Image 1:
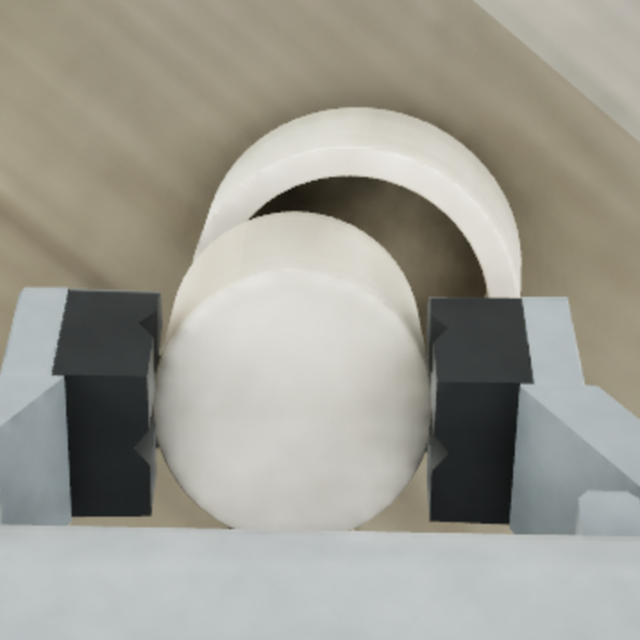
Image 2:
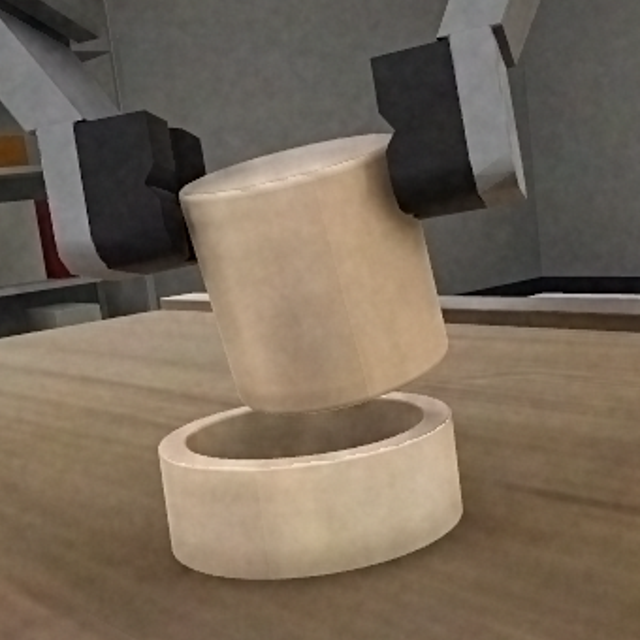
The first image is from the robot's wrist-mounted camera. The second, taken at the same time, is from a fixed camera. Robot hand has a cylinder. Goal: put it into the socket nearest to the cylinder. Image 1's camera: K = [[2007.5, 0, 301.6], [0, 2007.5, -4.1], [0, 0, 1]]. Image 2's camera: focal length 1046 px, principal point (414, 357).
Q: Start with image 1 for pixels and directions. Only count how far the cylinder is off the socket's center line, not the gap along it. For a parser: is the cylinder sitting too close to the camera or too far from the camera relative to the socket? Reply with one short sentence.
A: It is too far from the camera.

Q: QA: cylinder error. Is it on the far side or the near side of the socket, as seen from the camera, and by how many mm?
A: Far side, 1.6 mm

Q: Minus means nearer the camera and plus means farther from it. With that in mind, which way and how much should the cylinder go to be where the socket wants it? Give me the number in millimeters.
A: -1.6 mm

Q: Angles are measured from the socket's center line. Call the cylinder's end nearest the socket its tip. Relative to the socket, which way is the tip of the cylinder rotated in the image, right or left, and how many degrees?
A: Left, 4 degrees

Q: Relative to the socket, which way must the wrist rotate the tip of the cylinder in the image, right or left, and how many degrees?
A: Right, 4 degrees

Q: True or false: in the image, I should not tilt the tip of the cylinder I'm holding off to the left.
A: True

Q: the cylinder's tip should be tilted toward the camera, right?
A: yes

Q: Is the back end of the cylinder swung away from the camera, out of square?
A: No

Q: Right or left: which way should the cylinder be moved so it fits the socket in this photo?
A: right
